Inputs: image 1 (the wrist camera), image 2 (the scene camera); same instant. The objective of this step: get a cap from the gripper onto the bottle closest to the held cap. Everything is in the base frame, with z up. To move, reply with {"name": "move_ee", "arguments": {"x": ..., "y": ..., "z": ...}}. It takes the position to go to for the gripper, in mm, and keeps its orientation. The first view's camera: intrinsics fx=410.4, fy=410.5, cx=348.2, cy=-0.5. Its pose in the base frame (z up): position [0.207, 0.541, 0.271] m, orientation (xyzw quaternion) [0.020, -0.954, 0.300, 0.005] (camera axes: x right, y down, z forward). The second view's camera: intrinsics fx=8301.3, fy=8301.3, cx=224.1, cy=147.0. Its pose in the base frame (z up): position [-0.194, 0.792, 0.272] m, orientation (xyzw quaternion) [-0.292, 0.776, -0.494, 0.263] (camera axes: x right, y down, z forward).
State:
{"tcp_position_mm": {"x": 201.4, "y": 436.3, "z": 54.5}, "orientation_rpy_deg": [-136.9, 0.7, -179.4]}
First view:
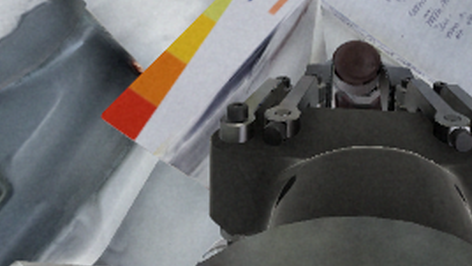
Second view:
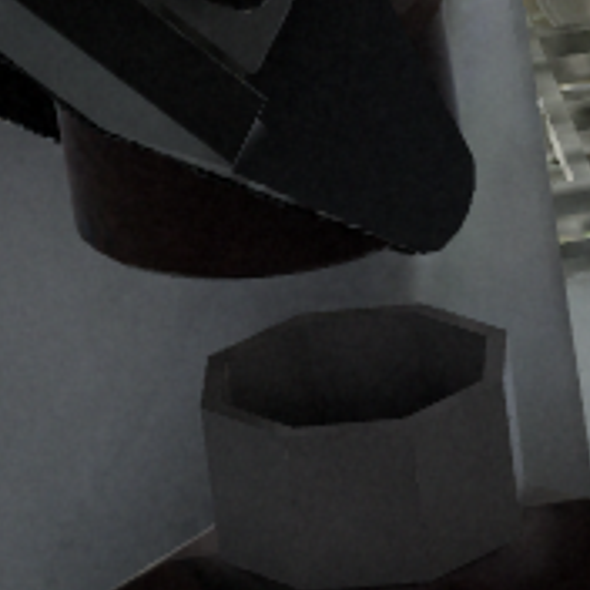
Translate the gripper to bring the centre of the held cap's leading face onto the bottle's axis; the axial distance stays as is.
{"name": "move_ee", "arguments": {"x": 196.5, "y": 435.0, "z": 54.5}}
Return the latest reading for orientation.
[-136.9, 0.7, -179.4]
